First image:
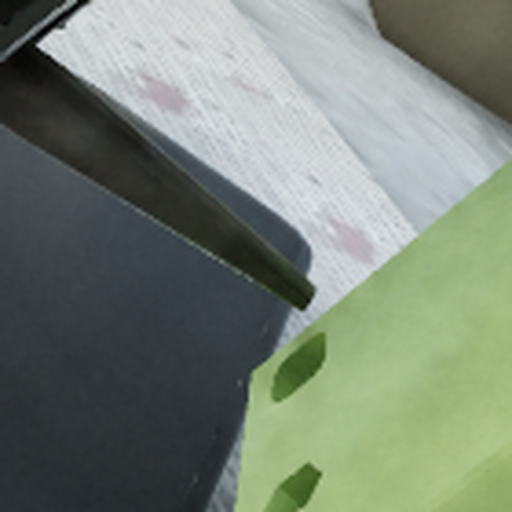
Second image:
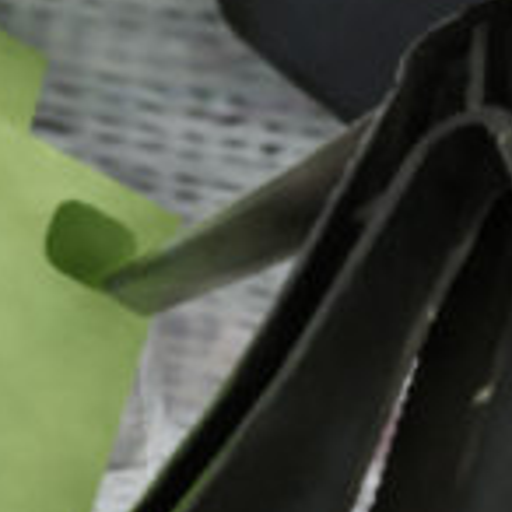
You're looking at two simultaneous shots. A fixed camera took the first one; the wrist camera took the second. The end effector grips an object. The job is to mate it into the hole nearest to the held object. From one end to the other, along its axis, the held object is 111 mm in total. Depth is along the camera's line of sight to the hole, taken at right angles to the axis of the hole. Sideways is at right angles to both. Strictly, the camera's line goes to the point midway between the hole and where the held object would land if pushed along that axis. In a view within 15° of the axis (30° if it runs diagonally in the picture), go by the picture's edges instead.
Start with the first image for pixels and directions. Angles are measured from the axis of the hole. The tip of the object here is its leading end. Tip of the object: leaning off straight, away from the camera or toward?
Toward

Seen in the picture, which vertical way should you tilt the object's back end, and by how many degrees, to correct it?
Up, 7°

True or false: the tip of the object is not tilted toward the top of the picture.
False

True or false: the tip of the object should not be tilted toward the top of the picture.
True

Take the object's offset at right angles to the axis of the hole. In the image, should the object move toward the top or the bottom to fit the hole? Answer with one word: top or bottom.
bottom

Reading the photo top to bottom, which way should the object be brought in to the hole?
Toward the bottom
